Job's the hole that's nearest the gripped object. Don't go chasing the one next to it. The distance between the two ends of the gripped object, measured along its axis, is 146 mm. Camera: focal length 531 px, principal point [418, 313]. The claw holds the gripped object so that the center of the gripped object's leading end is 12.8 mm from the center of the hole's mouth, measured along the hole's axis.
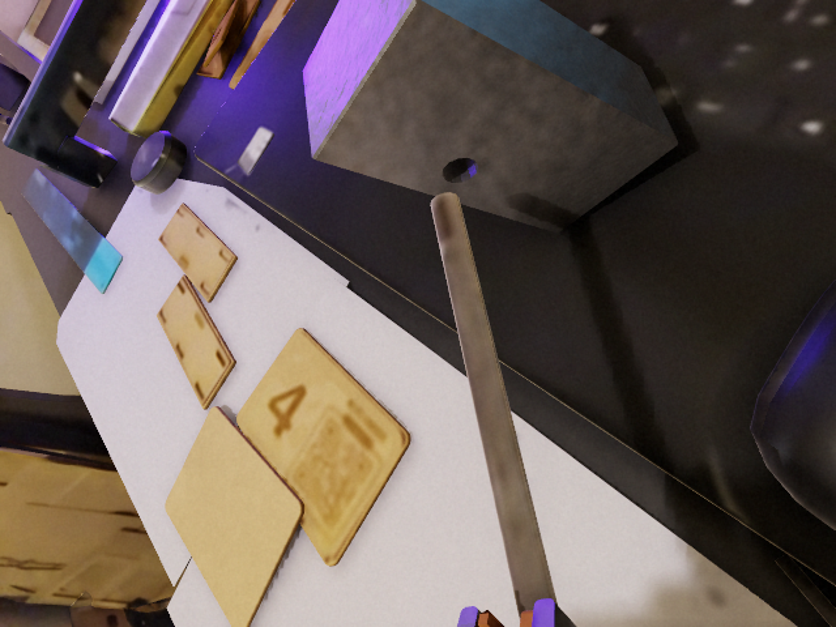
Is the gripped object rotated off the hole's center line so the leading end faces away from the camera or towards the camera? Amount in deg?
towards, 1°

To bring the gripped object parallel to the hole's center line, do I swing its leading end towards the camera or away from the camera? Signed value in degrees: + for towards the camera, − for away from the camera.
-1

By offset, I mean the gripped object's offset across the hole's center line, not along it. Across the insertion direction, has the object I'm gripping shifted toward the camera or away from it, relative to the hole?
It has shifted toward the camera.

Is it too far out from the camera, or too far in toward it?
Too far in toward the camera, 5 mm.

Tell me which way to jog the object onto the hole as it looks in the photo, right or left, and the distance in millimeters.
Right, 6 millimeters

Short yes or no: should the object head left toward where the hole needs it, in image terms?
No

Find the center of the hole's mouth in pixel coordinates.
[460, 170]

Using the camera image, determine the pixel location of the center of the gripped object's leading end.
[444, 201]

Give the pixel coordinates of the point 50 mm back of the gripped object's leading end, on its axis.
[484, 374]

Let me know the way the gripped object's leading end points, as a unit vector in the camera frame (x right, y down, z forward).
[-0.17, -0.90, 0.41]

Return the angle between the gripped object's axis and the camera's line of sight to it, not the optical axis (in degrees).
55°

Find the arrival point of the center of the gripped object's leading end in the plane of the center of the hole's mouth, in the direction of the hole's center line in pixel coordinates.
[436, 165]

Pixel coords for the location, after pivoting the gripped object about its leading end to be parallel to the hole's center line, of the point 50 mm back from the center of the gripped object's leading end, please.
[484, 373]
